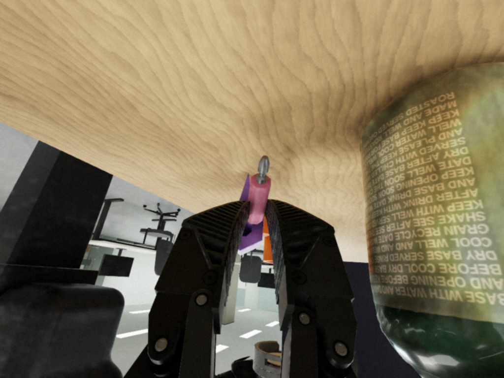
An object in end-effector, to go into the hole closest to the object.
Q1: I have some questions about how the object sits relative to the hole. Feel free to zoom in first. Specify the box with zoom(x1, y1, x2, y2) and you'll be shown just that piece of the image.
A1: zoom(200, 170, 300, 270)
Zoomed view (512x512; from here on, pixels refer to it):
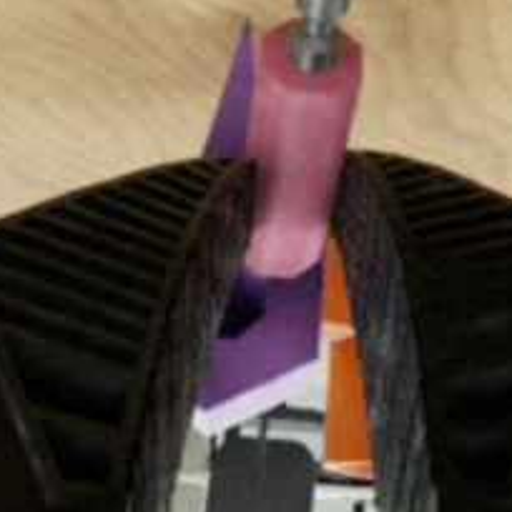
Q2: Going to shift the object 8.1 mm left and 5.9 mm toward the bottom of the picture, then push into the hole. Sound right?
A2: Not yet. Tilt the object's rear end 4 deg left and 20 deg toward the bottom of the picture, pivoting on its leading end. Then make that move, and push it straight in.
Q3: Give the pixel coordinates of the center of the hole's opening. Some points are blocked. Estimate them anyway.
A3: (218, 286)
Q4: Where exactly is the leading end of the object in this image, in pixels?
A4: (277, 241)
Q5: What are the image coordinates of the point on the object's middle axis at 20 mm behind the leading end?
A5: (293, 152)
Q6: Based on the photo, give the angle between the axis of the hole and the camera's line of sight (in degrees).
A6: 12
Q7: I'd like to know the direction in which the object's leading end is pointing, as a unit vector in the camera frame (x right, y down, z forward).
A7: [-0.10, 0.66, 0.75]
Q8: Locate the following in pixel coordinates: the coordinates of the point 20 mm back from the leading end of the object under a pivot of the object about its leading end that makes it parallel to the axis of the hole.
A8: (284, 200)
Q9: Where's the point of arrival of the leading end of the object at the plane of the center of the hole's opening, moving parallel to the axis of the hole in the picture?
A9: (276, 245)
